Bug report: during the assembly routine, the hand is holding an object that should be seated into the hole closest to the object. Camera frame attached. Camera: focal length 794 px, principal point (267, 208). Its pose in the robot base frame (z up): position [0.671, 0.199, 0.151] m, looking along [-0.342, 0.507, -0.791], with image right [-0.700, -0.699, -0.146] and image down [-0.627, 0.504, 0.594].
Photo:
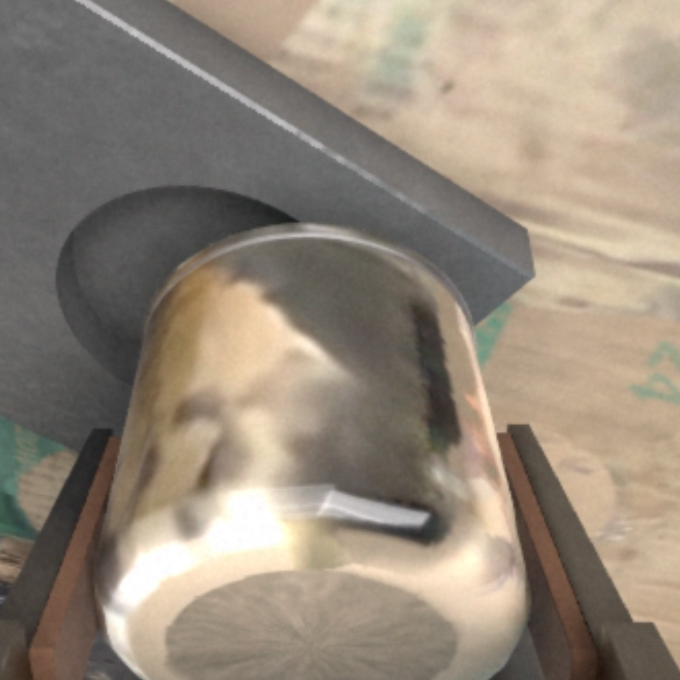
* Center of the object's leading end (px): (306, 347)
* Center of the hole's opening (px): (206, 313)
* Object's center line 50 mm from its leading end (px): (309, 580)
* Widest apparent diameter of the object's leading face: 325 px
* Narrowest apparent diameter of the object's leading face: 230 px
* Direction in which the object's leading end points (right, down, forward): [0.03, -0.59, 0.81]
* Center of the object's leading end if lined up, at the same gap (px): (191, 365)
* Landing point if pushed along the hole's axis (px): (314, 294)
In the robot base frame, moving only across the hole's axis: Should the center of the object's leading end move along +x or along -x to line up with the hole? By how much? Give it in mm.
+x, 11.0 mm
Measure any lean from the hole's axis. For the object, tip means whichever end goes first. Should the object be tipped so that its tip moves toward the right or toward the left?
Its tip should move toward the right.
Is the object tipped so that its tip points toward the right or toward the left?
Its tip points toward the left.
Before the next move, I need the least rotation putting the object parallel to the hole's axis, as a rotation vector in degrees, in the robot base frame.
[-5, 4, 0]
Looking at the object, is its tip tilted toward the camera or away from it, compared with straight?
away
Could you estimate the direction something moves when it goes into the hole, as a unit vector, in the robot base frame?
[0.00, 0.00, -1.00]
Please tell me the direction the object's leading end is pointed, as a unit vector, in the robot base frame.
[0.07, 0.09, -0.99]
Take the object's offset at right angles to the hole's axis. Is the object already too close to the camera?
Yes
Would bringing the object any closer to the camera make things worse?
Yes
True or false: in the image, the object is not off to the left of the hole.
True
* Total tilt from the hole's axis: 7 deg
